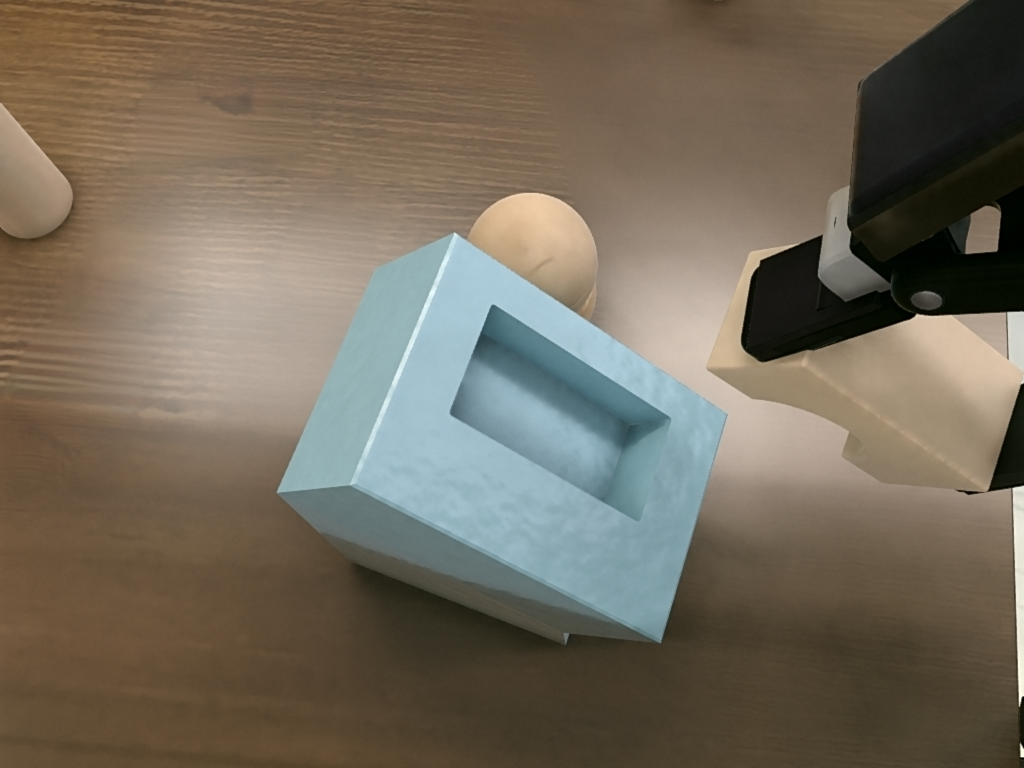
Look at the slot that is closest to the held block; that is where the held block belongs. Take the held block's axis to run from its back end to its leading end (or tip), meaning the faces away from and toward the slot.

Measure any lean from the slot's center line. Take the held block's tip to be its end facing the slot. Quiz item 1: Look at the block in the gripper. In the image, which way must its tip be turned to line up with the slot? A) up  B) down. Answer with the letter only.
B
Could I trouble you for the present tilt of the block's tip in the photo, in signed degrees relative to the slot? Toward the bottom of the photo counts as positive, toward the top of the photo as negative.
-5.9°
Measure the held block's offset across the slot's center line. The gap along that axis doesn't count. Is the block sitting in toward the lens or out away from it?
out
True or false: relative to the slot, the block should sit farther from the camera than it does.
False
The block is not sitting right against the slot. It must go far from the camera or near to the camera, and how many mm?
Near to the camera, by 35 mm.
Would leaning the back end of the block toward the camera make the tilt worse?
Yes
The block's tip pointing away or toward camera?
away
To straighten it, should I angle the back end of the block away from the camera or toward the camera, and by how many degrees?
Away from the camera, 4.4 degrees
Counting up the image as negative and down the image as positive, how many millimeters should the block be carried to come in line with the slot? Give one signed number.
+1 mm
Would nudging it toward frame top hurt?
Yes
